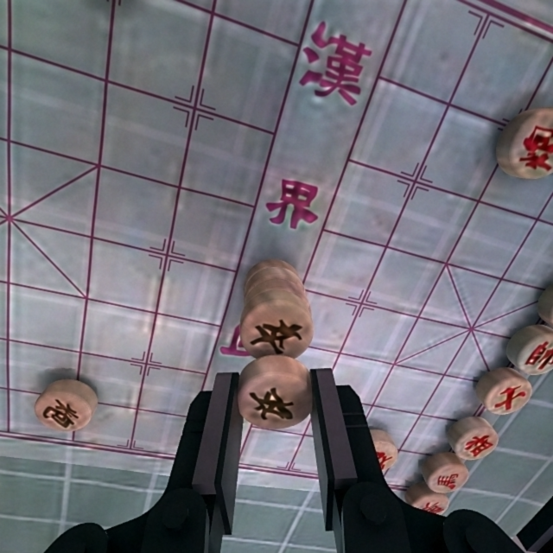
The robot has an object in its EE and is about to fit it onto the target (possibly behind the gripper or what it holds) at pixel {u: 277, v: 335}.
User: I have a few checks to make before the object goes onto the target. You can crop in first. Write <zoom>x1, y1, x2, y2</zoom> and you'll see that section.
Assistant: <zoom>170, 280, 360, 470</zoom>
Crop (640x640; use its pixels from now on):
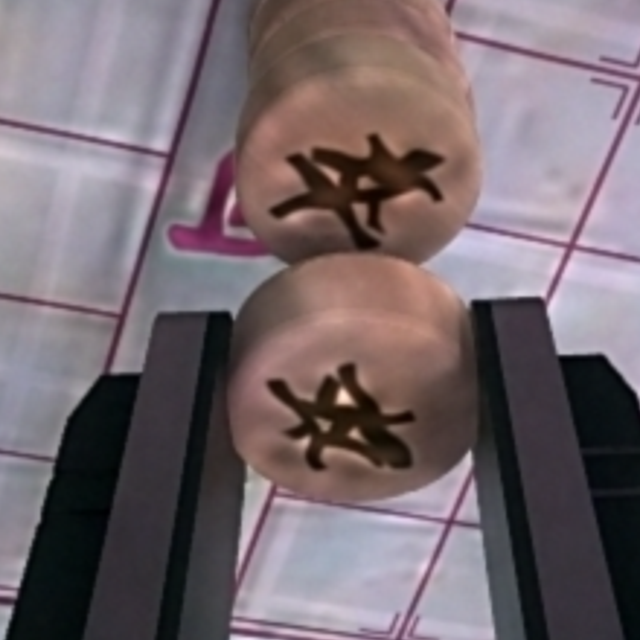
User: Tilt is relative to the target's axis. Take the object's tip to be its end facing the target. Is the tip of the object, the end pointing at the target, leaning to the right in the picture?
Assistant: Yes
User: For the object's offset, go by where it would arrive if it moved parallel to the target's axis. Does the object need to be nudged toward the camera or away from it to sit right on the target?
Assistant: Toward it
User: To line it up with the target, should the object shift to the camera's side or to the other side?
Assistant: the camera's side
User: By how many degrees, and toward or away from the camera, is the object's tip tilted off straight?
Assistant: 4 degrees, toward the camera.
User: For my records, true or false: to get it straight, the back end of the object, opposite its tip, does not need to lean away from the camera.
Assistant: True
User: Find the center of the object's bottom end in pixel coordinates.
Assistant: (353, 340)
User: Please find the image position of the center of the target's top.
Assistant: (360, 185)
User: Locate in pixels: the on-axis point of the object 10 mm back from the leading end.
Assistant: (354, 420)
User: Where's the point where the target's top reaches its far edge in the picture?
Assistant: (372, 287)
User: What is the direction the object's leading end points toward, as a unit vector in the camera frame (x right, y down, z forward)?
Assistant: [-0.01, -0.47, 0.88]
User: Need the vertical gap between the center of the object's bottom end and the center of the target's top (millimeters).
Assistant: 4
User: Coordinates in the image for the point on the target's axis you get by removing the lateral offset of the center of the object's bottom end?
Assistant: (364, 209)
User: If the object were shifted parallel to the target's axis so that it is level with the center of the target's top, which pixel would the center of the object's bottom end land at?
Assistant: (350, 314)
